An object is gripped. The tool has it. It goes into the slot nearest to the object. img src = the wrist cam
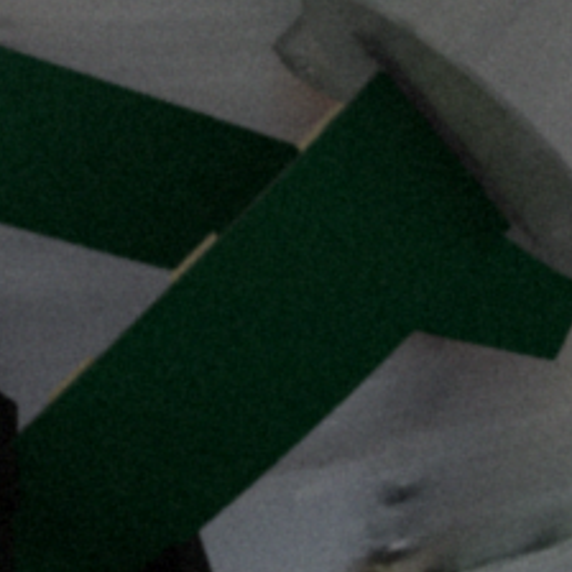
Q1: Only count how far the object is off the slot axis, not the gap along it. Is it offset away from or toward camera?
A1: Away

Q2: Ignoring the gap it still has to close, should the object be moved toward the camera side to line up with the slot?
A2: Yes
